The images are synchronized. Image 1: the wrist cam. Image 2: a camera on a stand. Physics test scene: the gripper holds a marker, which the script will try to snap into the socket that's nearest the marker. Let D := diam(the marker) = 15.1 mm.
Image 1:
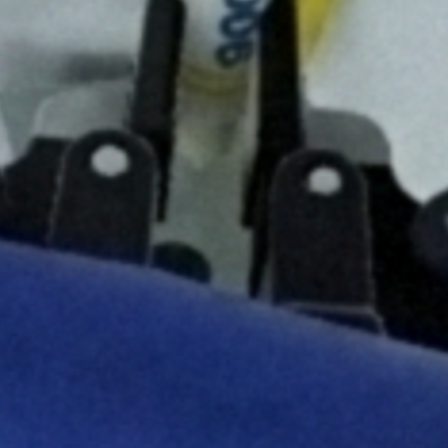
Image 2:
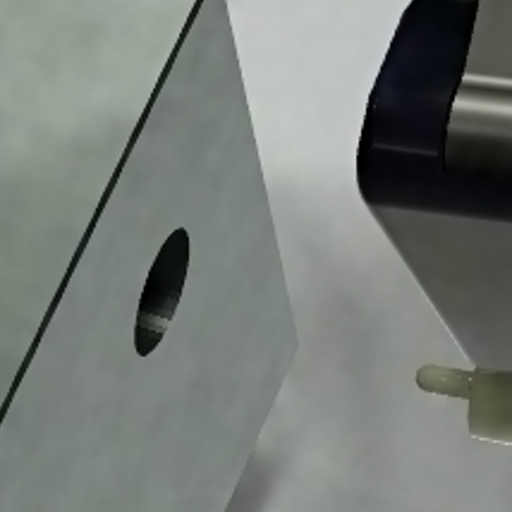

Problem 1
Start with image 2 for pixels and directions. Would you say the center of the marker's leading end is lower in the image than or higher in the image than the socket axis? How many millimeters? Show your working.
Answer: Leading end at (416, 375), socket at (162, 292)
Gap along the axis ≈ 31.6 mm
Pushed straight in, it lands at (164, 293)
Its miss has a component of 0.3 px down in the image
Scale that way ≈ 8.52 px/mm
Offset = 0.3 / 8.52 = 0.0 mm
=> 0.0 mm

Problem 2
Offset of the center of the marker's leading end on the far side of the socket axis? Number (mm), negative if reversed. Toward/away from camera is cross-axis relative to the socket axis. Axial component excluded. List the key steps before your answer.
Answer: Image 2: leading end at (416, 375), socket at (162, 292)
Image 1: leading end at (199, 164), socket at (175, 269)
Let g be the gap along the axis, d the offset away from image 2's camera, and s the offset downward in image 2
s ≈ 0.0 mm
In image 2 it looks 30.6 mm out along the axis: 0.96 g + 0.28 d = 30.6
In image 1 it looks -0.6 mm across the axis (right is positive): -0.81 d + 0.58 s = -0.6
Solving: g = 31.7 mm, d = 0.7 mm
=> +0.7
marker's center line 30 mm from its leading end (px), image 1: (215, 48)
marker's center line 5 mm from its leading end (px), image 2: (458, 383)
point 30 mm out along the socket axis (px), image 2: (401, 370)
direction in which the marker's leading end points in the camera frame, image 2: [-0.91, -0.16, 0.37]
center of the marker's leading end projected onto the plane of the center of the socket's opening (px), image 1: (173, 267)
